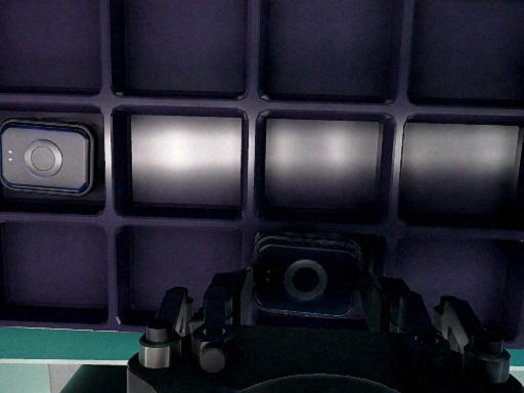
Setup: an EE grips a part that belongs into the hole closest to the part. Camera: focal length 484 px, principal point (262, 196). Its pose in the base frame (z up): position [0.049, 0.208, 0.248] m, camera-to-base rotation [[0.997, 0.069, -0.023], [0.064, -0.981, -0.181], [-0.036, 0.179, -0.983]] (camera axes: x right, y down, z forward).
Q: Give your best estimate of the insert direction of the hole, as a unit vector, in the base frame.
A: [0.00, 0.00, -1.00]
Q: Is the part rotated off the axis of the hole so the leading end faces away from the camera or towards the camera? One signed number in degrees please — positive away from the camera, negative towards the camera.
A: -2
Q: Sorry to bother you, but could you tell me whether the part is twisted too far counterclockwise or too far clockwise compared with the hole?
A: Clockwise
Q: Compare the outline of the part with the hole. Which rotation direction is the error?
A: Clockwise
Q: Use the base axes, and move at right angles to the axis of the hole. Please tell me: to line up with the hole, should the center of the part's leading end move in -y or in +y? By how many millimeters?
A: -y, 12 mm
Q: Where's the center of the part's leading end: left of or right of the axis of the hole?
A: left
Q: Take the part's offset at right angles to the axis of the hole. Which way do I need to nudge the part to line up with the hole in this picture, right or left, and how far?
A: Right, 5 mm
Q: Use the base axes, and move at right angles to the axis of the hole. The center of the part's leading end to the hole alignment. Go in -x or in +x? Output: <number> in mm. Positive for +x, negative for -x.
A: 8
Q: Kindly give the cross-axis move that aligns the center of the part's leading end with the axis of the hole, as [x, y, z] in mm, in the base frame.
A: [8.4, -11.7, 0.0]
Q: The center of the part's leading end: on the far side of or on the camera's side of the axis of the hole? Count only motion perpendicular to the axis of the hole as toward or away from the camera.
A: camera's side
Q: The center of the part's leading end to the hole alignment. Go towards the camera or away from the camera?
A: away
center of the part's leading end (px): (304, 271)
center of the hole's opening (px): (317, 284)
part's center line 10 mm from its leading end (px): (305, 279)
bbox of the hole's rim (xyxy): [250, 229, 387, 338]
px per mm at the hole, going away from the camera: 1.8
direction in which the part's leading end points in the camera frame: [0.05, -0.22, 0.97]
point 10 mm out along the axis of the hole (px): (319, 291)
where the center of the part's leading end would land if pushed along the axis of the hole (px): (303, 261)
